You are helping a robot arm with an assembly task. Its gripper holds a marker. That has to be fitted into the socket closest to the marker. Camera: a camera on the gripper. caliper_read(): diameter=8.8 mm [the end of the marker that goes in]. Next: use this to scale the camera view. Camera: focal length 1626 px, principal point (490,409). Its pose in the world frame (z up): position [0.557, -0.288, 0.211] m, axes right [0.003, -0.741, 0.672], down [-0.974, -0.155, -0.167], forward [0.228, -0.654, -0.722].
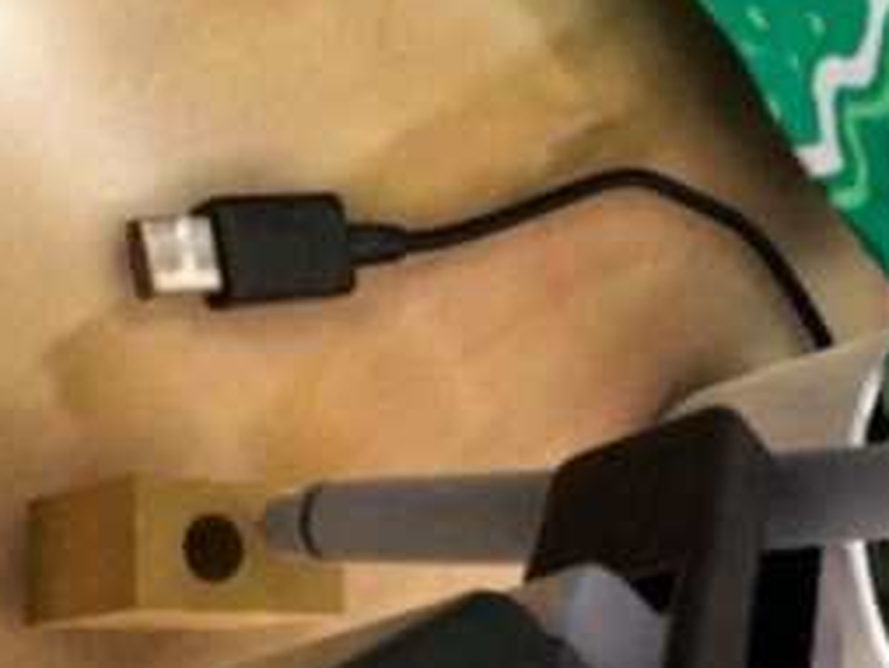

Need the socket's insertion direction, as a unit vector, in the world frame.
[0.00, 0.00, -1.00]
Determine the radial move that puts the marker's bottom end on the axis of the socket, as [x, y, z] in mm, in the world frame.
[-2.7, 3.6, 0.0]
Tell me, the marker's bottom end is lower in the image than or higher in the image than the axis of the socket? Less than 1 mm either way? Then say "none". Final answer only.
higher
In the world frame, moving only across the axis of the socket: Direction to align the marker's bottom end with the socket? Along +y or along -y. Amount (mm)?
+y, 3.6 mm
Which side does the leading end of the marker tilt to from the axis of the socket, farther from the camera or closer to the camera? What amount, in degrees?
closer, 1°
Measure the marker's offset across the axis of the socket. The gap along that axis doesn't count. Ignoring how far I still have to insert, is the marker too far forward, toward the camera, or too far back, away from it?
It's too far back.
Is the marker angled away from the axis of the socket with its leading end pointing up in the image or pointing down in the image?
up
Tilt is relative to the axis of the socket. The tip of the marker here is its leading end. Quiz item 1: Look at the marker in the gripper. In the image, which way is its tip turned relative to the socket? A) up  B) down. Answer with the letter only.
A
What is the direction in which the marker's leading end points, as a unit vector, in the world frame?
[0.08, 0.03, -1.00]
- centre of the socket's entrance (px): (213,547)
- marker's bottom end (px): (254,526)
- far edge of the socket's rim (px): (243,542)
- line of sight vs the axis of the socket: 33°
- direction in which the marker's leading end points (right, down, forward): [-0.69, 0.08, 0.71]
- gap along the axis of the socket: 4.1 mm
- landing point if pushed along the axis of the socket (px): (237,530)
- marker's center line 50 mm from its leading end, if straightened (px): (514,474)
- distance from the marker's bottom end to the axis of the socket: 4.5 mm
